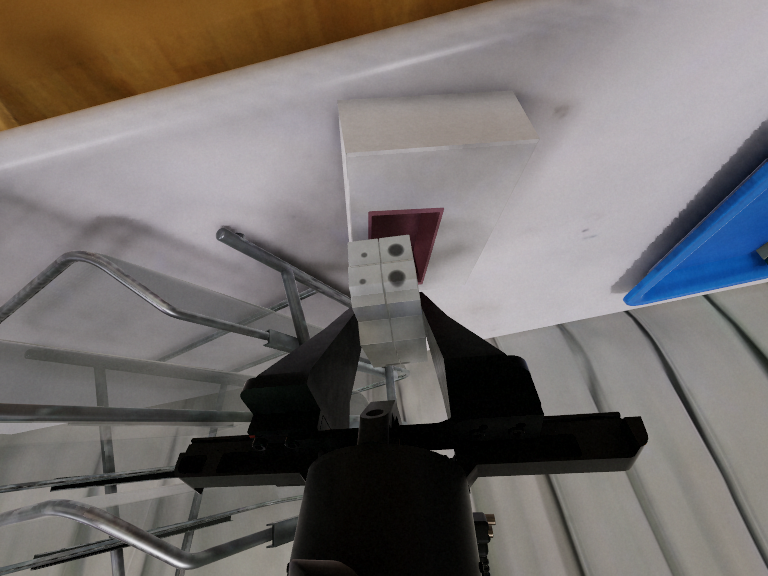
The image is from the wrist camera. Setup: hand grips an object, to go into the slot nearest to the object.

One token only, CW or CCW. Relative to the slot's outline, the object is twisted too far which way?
CCW
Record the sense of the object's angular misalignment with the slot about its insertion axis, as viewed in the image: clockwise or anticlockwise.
anticlockwise
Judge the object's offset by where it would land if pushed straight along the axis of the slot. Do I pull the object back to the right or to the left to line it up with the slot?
right
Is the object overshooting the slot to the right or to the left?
left
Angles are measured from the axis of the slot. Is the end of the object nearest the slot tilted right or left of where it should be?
right
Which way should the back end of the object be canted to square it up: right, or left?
It should be canted right.
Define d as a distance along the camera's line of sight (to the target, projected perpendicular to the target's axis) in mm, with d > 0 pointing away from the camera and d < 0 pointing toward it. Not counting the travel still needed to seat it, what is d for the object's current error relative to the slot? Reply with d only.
-4
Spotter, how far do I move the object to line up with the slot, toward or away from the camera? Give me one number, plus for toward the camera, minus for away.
-4 mm
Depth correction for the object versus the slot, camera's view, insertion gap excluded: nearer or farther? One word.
farther
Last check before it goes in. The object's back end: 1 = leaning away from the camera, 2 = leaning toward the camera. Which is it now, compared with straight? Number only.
2
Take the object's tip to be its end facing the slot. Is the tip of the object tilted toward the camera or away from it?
away
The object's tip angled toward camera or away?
away
